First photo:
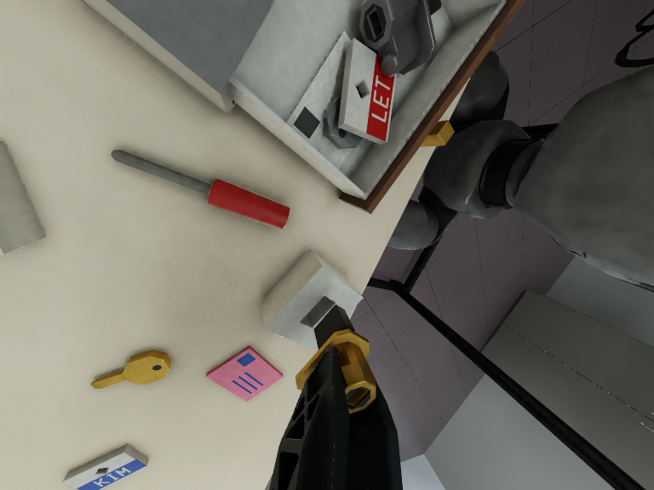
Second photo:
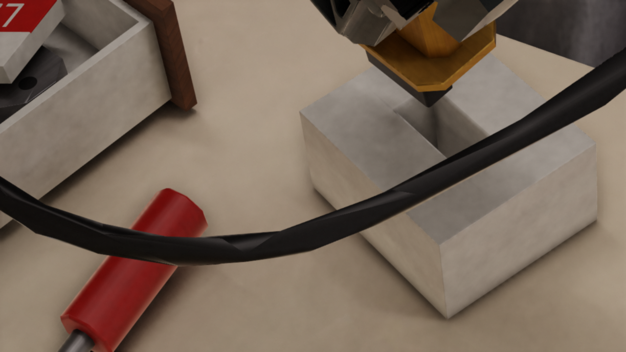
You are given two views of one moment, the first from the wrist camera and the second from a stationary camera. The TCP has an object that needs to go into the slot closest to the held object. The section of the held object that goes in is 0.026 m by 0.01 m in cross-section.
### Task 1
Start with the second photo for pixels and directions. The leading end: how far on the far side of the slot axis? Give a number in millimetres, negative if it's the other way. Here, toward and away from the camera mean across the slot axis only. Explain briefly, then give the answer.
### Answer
The second photo: leading end at x=410, y=74, slot at x=444, y=126
The first photo: leading end at x=328, y=319, slot at x=318, y=312
Let g be the gap along the axis, d the offset away from the second photo's camera, and s the offset to the right in the second photo
s ≈ -8.0 mm
In the second photo it looks 15.3 mm out along the axis: 0.67 g + 0.74 d + 0.01 s = 15.3
In the first photo it looks 5.0 mm across the axis (right is positive): 0.99 d - 0.13 s = 5.0
Solving: g = 18.5 mm, d = 4.0 mm
Final answer: 4.0
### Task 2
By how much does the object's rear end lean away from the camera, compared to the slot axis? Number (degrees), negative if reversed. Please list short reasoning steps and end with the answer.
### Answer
If it were straight, the object would be seen about 44° from end-on
It's seen about 37° from end-on
Its rear end leans 44 - 37 = 7° towards the camera, so its leading end points away from the camera
Final answer: -7
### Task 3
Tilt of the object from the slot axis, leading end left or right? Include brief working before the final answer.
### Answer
Leading end at x=410, y=74
10 mm back along its center line: x=404, y=53
If it were straight, that would be at x=407, y=49
The difference has a component of 3.7 px left
At about 3.64 px/mm, that's 3.7 / 3.64 = 1.0 mm
Its rear end leans asin(1.0 / 10) = 6° that way, so its leading end points right
Final answer: right
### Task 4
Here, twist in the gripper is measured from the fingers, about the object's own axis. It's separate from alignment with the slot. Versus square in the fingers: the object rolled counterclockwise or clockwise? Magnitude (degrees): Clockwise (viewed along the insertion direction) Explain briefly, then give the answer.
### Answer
Across its leading end, its midline runs from x=397, y=85 to x=423, y=63
Square in the fingers, that would run from x=397, y=85 to x=424, y=63
So it's rolled about 1° counterclockwise
Final answer: 1° counterclockwise
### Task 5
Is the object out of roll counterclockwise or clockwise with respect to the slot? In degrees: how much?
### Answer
4° counterclockwise
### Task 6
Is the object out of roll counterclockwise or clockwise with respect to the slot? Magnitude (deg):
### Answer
4° counterclockwise
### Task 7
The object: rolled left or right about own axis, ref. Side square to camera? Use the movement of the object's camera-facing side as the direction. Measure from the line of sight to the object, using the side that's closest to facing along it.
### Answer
right
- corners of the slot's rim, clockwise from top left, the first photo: x=324, y=295, x=335, y=302, x=311, y=328, x=299, y=322
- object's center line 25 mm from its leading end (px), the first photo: x=338, y=345
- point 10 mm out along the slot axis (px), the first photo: x=322, y=320
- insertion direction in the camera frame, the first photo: [-0.35, -0.38, 0.86]
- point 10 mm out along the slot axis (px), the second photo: x=442, y=102
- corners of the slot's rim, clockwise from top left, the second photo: x=393, y=109, x=431, y=85, x=497, y=143, x=458, y=168
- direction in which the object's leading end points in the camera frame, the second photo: [0.21, 0.54, 0.82]
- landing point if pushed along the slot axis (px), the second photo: x=415, y=119
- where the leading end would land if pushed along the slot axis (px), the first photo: x=320, y=303
